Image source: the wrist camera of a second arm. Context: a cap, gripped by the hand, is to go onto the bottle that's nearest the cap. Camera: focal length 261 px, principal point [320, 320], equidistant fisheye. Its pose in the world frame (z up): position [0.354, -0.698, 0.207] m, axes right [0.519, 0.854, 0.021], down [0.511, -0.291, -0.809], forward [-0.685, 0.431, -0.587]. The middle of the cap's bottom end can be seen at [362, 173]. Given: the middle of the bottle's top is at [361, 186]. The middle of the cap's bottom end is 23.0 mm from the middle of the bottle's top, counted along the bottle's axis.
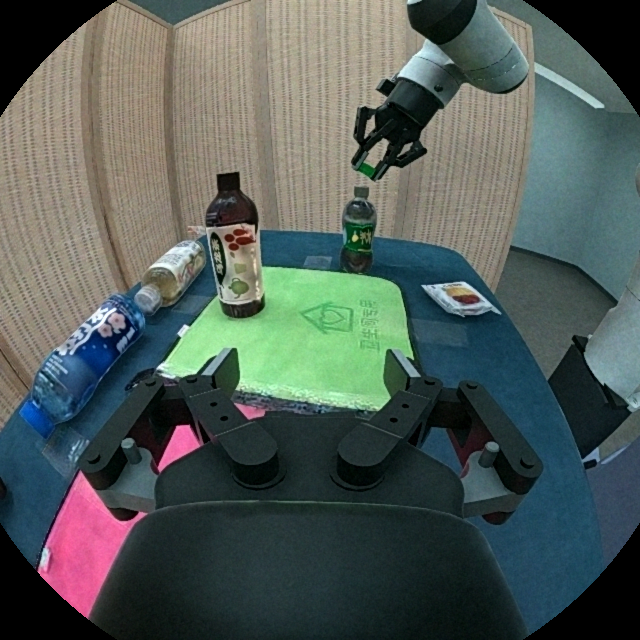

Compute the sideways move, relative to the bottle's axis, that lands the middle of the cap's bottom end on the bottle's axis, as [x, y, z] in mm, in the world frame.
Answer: [-0.2, -0.4, 0.0]
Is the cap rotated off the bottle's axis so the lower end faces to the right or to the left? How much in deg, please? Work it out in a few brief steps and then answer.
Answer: Lower end at [362, 173]
10 mm back along its center line: [365, 168]
If it were straight, that would be at [363, 167]
The difference has a component of 2.7 px to the right
At about 0.6 px/mm, that's 2.7 / 0.6 = 4.5 mm
Its top leans asin(4.5 / 10) = 27° that way, so its lower end points to the left
=> left, 27°
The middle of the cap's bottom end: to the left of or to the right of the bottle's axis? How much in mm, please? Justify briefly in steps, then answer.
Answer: Lower end at [362, 173], bottle at [361, 186]
Gap along the axis ≈ 23.0 mm
Pushed straight on, it lands at [362, 186]
Its miss has a component of 0.3 px to the right
Scale that way ≈ 0.59 px/mm
Offset = 0.3 / 0.59 = 0.5 mm
=> right, 0.5 mm
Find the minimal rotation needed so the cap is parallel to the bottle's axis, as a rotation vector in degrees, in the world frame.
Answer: [22, -14, 0]
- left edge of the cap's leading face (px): [354, 169]
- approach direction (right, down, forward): [-0.02, 0.81, 0.59]
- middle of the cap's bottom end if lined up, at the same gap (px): [362, 173]
